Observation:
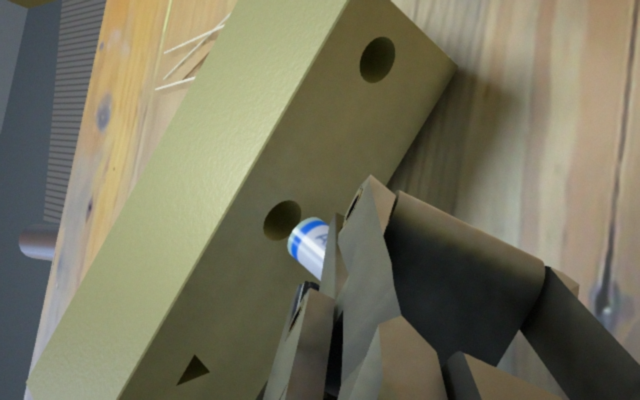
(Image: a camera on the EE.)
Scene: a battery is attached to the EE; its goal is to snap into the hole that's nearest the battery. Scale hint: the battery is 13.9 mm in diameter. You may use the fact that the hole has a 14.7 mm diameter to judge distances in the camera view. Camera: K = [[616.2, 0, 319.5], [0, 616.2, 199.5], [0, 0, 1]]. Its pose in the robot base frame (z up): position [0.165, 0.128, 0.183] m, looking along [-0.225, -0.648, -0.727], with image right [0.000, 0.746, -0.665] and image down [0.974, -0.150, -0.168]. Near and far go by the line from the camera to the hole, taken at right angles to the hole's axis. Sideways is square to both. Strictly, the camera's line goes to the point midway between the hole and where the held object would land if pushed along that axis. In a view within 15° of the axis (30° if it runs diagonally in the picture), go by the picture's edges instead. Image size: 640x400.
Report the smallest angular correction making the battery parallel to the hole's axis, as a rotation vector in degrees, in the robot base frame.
[0, 0, 0]
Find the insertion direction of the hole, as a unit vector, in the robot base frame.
[-0.59, -0.81, 0.00]
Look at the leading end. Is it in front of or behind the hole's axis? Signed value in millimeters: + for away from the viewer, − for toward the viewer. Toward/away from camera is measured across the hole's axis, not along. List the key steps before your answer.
Leading end at (305, 236), hole at (282, 220)
Gap along the axis ≈ 14.3 mm
Pushed straight in, it lands at (278, 214)
Its miss has a component of 6.8 px toward the viewer
Scale that way ≈ 2.13 px/mm
Offset = 6.8 / 2.13 = 3.2 mm
=> -3.2
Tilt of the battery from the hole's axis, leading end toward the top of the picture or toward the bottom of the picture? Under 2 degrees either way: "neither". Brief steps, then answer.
Leading end at (305, 236)
10 mm back along its center line: (325, 253)
If it were straight, that would be at (325, 253)
The difference has a component of 0.1 px toward the bottom of the picture
At about 3.43 px/mm, that's 0.1 / 3.43 = 0.0 mm
Its tail end leans asin(0.0 / 10) = 0° that way
=> neither
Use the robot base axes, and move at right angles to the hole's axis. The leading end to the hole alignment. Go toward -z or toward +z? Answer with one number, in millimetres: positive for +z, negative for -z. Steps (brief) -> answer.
Move toward the bottom of the picture ≈ 0.7 mm, along [0.76, -0.55, 0.34]
Move away from the viewer ≈ 3.2 mm, along [0.28, -0.20, -0.94]
z: 0.7 × 0.34 + 3.2 × -0.94 = -2.8 mm
=> -2.8
